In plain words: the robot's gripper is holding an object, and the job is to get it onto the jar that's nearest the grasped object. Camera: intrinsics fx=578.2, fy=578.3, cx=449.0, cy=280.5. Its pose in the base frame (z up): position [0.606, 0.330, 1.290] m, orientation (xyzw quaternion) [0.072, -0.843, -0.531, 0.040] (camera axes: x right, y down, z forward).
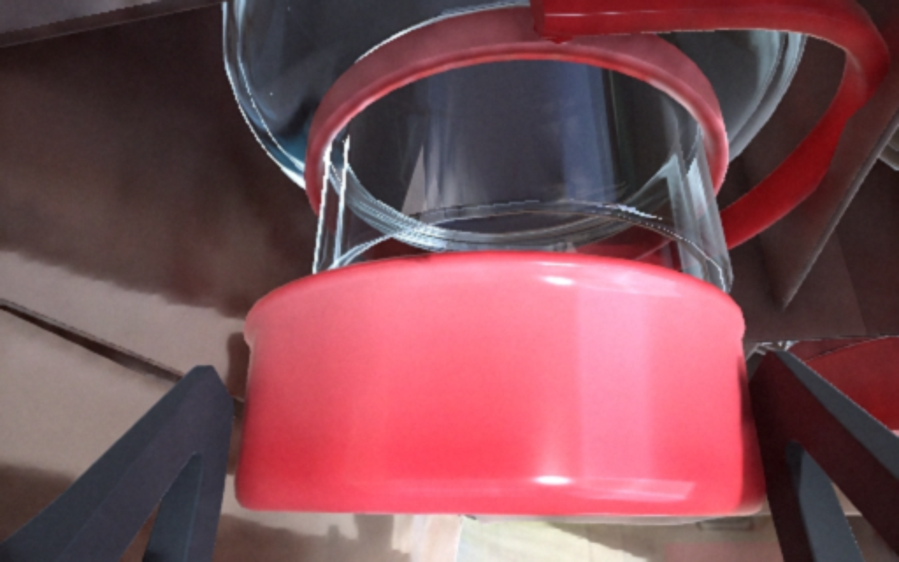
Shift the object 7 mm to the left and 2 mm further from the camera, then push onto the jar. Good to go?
Not yet. That move goes the wrong way. Tilt the object's rear end 4° nearer to the camera, pivoting on its leading end. Move the object 7 mm to the right and 2 mm further from the camera. Then slide it straight on.
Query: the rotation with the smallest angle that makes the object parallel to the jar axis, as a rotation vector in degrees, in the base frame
[4, 1, 0]
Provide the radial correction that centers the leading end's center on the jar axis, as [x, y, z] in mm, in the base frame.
[-7.0, 0.4, 0.0]
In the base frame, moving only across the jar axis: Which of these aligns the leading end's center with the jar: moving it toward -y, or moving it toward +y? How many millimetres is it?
0 mm
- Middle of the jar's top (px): [514, 316]
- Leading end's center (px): [487, 344]
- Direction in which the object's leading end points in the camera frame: [0.01, -0.93, 0.36]
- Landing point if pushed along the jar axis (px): [486, 313]
